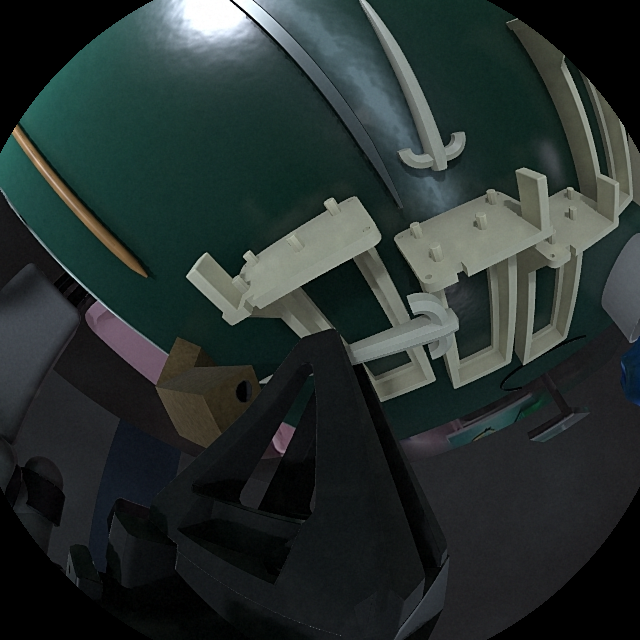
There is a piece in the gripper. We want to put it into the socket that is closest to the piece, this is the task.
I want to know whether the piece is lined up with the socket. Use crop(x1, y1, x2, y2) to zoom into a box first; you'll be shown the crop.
crop(200, 320, 300, 420)
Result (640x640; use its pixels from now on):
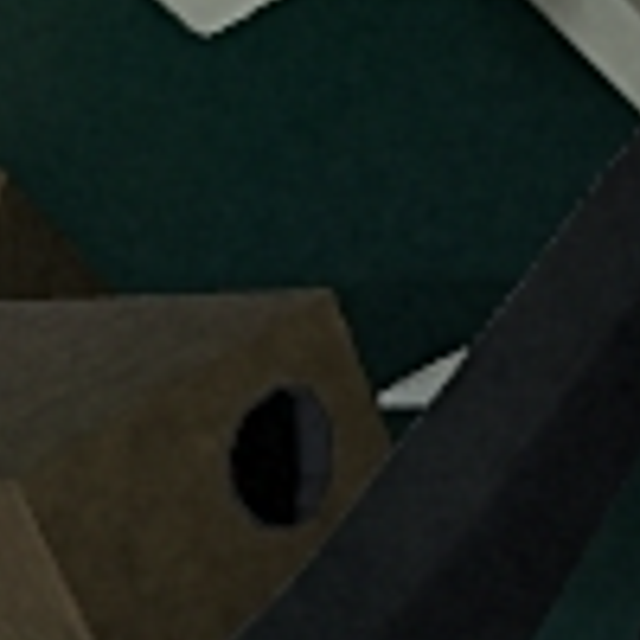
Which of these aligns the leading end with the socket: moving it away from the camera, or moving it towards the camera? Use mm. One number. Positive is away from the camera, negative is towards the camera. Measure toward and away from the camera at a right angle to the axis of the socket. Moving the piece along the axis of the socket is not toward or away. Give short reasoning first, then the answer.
Leading end at [383, 399], socket at [283, 456]
Gap along the axis ≈ 3.4 mm
Pushed straight in, it lands at [352, 398]
Its miss has a component of 67.4 px away from the camera
Scale that way ≈ 11.05 px/mm
Offset = 67.4 / 11.05 = 6.1 mm
=> -6.1
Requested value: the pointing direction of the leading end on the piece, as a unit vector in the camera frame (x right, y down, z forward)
[-0.86, 0.34, 0.38]
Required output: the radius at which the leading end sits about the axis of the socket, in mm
7.4
